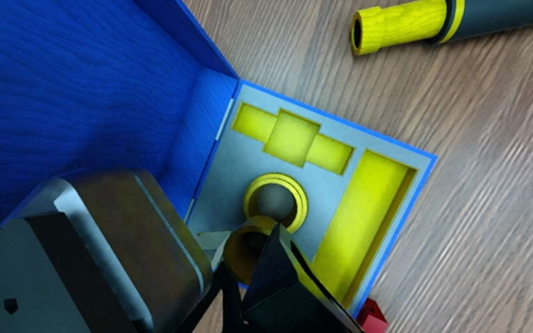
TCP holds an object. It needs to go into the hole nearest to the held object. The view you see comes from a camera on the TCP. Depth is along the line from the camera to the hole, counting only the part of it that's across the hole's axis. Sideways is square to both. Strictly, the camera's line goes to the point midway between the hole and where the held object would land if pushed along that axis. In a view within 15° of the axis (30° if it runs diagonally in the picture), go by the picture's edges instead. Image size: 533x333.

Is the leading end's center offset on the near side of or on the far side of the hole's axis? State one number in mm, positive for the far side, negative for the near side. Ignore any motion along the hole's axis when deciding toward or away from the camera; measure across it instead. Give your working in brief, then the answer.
Leading end at (262, 236), hole at (272, 207)
Gap along the axis ≈ 19.5 mm
Pushed straight in, it lands at (265, 227)
Its miss has a component of 21.2 px to the far side
Scale that way ≈ 1.12 px/mm
Offset = 21.2 / 1.12 = 18.9 mm
=> +18.9

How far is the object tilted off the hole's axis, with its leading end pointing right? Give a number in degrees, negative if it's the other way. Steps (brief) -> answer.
Leading end at (262, 236)
30 mm back along its center line: (255, 257)
If it were straight, that would be at (254, 253)
The difference has a component of 1.6 px right
At about 1.56 px/mm, that's 1.6 / 1.56 = 1.0 mm
Its tail end leans asin(1.0 / 30) = 2° that way, so its leading end points left
=> -2

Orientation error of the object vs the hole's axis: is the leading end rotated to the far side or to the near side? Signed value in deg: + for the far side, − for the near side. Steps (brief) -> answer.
If it were straight, the object would be seen about 23° from end-on
It's seen about 28° from end-on
Its tail end leans 28 - 23 = 5° to the far side, so its leading end points to the near side
=> -5
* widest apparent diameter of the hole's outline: 50 px
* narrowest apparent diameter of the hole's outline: 48 px
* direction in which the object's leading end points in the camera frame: [0.13, -0.14, 0.98]
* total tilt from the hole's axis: 5°
